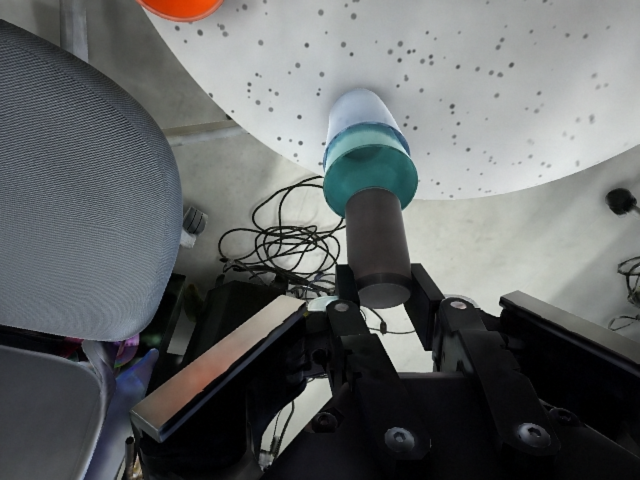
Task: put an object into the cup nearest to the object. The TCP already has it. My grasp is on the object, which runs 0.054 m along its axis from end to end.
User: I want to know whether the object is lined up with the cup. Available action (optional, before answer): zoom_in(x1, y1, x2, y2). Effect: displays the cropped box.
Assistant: zoom_in(190, 90, 470, 370)
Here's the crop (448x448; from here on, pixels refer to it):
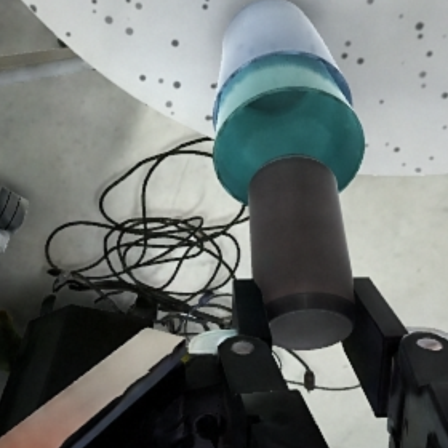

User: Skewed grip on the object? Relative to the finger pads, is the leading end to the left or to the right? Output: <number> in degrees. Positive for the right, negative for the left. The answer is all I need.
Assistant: 1

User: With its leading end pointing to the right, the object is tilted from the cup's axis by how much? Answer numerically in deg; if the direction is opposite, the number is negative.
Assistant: 3

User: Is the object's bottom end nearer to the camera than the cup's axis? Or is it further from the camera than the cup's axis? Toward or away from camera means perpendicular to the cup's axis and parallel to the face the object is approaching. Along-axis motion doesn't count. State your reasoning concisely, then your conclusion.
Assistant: Leading end at (290, 179), cup at (288, 155)
Gap along the axis ≈ 4.4 mm
Pushed straight in, it lands at (289, 172)
Its miss has a component of 16.5 px further from the camera
Scale that way ≈ 2.59 px/mm
Offset = 16.5 / 2.59 = 6.4 mm
=> further

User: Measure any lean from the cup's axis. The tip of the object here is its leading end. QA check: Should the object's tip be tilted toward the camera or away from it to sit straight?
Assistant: The tip should be tilted 12° away from the camera.

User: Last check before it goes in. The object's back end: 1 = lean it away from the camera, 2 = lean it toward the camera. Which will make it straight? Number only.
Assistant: 2

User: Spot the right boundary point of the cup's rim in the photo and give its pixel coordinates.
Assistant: (360, 140)

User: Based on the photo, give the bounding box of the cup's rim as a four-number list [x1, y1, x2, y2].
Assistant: [216, 89, 360, 211]

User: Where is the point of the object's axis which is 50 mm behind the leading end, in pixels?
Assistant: (305, 318)

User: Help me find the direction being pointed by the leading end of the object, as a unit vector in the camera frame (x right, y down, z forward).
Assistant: [0.00, -0.80, 0.60]

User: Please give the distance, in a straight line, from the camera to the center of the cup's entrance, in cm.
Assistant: 19.3 cm

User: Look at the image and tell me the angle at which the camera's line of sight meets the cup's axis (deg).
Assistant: 33 degrees
